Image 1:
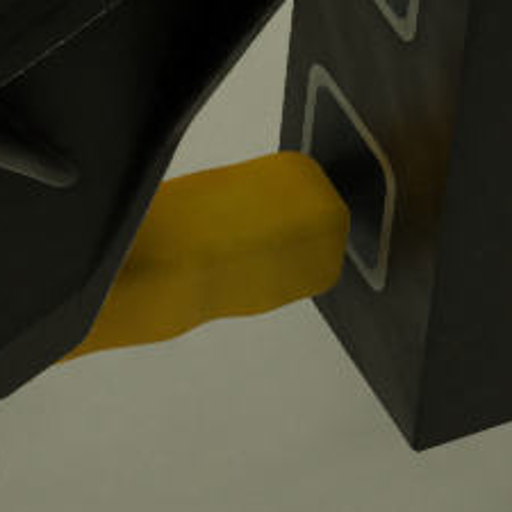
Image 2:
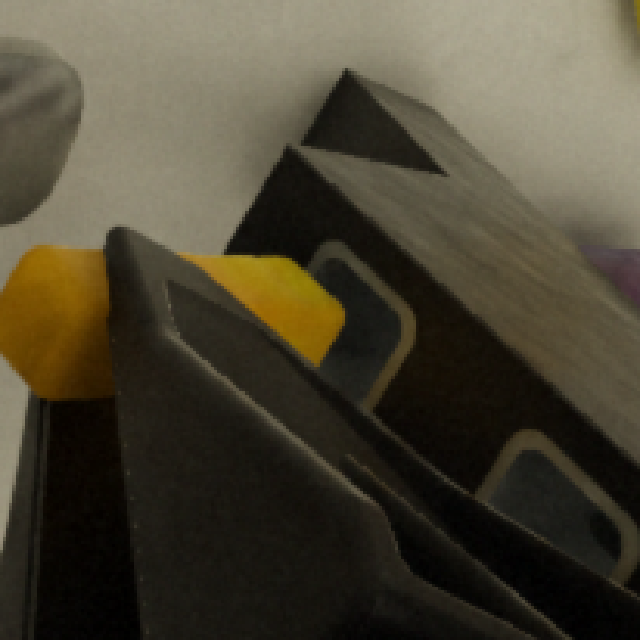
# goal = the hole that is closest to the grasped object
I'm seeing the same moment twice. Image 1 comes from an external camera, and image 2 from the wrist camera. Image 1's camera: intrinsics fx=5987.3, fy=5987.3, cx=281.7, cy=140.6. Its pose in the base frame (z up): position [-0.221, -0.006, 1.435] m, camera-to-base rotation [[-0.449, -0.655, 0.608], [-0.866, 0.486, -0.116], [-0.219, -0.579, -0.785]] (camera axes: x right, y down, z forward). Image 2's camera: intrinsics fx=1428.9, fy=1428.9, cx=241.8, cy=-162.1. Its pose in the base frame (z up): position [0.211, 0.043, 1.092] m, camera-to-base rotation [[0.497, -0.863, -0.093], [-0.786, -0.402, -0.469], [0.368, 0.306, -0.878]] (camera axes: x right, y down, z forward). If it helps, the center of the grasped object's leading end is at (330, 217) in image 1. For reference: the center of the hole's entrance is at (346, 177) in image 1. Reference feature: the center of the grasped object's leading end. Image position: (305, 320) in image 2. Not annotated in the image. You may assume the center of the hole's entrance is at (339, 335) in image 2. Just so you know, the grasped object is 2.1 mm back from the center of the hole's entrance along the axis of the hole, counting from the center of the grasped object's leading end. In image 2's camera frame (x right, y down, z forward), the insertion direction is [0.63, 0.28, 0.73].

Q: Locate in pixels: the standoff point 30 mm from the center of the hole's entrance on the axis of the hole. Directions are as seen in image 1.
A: (80, 260)
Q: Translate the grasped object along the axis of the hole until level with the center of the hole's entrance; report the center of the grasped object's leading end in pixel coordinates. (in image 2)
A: (315, 321)
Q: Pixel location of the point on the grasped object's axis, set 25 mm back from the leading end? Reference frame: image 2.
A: (190, 322)
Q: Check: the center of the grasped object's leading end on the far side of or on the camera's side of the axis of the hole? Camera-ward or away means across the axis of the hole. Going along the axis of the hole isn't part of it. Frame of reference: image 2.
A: far side
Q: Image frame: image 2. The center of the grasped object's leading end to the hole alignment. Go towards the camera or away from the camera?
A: towards
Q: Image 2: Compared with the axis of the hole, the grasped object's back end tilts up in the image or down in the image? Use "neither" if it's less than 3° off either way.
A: neither
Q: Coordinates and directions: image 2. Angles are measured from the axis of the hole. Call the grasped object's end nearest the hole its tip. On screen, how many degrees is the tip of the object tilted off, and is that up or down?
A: 2°, up
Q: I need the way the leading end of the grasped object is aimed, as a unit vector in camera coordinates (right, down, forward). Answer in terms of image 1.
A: [0.89, -0.21, 0.41]
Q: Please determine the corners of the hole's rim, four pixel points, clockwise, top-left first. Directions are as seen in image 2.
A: (331, 248), (410, 325), (347, 426), (272, 345)
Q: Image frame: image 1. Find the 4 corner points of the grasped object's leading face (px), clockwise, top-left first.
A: (314, 143), (361, 210), (345, 291), (299, 224)
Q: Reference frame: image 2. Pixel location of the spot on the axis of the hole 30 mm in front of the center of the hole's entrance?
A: (188, 327)
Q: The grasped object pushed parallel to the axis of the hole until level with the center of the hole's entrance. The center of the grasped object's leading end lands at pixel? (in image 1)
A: (348, 211)
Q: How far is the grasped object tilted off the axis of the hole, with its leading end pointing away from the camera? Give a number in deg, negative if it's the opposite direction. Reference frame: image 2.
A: 4
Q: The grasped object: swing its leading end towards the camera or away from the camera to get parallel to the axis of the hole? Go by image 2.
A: towards
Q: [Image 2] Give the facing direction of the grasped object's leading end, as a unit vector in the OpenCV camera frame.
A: [0.57, 0.25, 0.78]
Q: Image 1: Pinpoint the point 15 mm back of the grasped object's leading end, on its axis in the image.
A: (199, 249)
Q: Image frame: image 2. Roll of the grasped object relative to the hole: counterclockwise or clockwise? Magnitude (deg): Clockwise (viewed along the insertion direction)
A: 1° counterclockwise
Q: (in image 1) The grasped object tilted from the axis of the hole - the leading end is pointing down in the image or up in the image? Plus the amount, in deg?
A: 3° down
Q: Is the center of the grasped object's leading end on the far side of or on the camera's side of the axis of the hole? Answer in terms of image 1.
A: far side
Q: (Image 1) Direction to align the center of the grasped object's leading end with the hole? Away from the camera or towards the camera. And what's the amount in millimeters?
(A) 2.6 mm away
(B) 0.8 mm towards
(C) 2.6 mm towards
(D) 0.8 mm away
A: C
